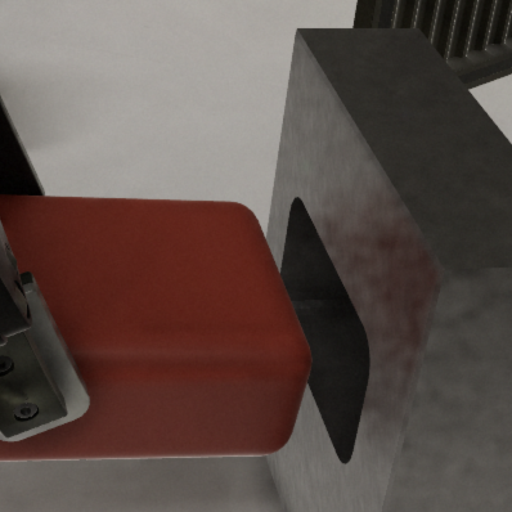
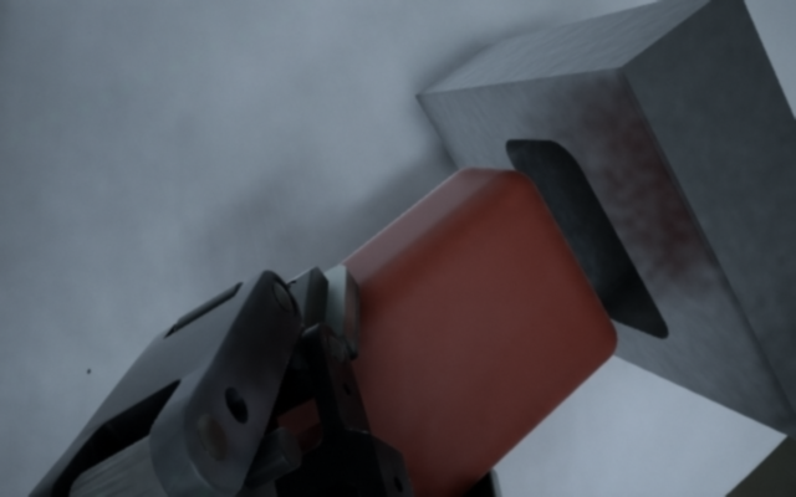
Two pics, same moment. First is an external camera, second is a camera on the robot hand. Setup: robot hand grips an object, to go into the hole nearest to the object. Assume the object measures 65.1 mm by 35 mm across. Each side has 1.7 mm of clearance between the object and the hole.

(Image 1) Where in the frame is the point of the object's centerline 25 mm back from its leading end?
x=176, y=322
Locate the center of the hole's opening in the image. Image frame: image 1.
x=319, y=323
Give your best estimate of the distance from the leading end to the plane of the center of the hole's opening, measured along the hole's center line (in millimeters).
10
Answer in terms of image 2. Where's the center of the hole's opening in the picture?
x=584, y=238
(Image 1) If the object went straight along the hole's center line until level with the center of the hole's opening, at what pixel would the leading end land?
x=314, y=321
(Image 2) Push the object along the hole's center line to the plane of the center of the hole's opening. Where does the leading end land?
x=576, y=229
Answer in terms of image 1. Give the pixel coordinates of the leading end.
x=275, y=322
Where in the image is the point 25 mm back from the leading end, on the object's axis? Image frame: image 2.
x=487, y=303
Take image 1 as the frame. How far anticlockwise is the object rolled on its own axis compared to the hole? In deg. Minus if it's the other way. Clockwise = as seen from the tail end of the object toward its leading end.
-2.6
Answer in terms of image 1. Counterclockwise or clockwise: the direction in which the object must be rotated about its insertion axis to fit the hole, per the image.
counterclockwise
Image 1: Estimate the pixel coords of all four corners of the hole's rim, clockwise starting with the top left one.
x=293, y=184, x=374, y=349, x=347, y=479, x=275, y=303
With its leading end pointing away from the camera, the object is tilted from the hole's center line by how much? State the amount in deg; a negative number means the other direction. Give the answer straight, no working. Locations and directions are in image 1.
3.1
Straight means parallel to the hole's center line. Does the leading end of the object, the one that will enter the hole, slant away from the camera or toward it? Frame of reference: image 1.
away
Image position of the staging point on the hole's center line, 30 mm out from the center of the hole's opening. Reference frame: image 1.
x=199, y=329
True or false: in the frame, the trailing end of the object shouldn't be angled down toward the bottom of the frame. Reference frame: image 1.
False
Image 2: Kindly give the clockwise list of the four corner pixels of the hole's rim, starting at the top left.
x=497, y=139, x=565, y=140, x=677, y=345, x=599, y=315
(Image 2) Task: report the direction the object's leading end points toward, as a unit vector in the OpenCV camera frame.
[0.76, -0.61, 0.25]
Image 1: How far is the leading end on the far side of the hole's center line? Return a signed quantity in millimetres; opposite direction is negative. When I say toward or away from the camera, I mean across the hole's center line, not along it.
4
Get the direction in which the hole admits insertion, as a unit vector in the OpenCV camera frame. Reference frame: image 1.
[0.98, -0.03, 0.19]
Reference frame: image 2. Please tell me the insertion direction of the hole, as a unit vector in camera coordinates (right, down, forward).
[0.79, -0.59, 0.18]
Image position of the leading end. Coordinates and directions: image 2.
x=550, y=249
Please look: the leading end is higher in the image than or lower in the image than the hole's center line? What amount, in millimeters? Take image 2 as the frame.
4 mm higher
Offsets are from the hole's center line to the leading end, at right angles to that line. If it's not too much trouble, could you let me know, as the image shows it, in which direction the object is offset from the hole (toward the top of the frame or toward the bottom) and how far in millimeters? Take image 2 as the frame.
Toward the top of the frame, 4 mm
